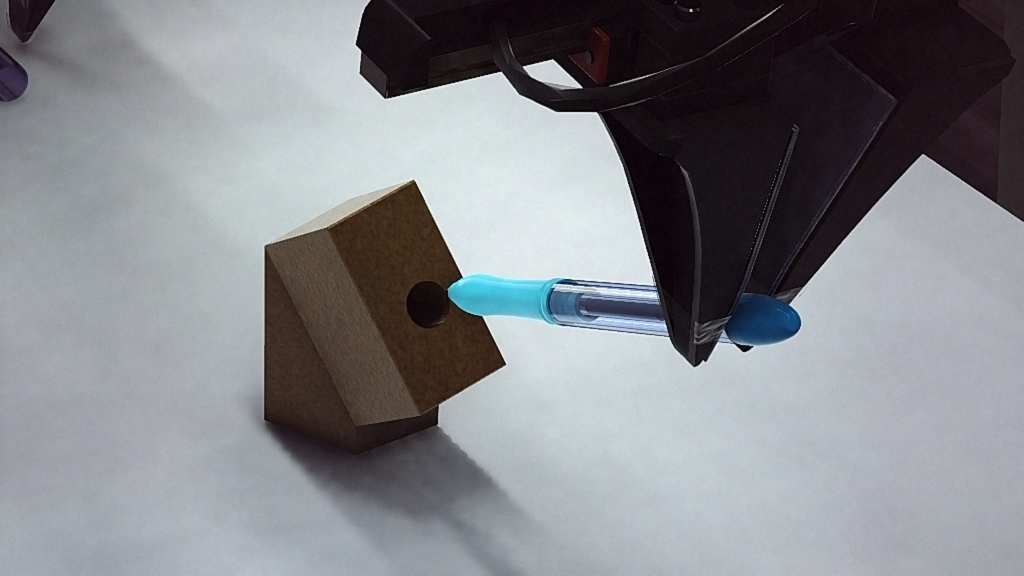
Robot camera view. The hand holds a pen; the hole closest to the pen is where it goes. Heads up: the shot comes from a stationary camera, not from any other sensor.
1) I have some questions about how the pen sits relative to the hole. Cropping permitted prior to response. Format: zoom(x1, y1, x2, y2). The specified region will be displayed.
zoom(370, 200, 520, 350)
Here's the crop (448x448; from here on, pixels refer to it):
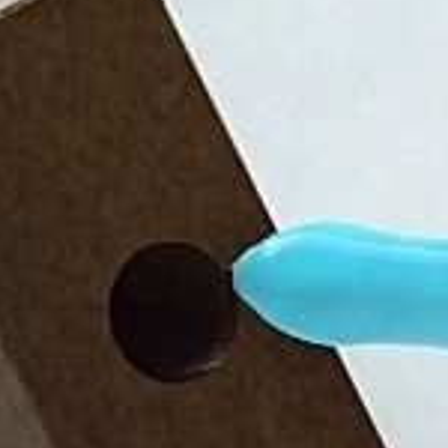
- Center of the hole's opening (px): (173, 312)
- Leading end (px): (224, 273)
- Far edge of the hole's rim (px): (235, 298)
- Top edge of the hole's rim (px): (157, 242)
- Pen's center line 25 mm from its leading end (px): (383, 287)
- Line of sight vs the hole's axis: 27°
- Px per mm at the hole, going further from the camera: 11.4
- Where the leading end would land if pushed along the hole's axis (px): (163, 287)
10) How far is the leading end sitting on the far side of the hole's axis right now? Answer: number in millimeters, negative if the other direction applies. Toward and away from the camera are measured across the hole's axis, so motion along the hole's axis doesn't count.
-0.4
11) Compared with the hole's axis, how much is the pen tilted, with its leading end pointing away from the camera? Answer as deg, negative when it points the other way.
-1
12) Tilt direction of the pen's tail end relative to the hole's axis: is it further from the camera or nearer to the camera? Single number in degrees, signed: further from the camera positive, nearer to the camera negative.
1
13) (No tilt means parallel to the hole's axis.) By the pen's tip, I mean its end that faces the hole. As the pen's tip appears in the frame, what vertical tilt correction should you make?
Tip tilted down
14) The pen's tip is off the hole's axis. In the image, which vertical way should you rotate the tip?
Down
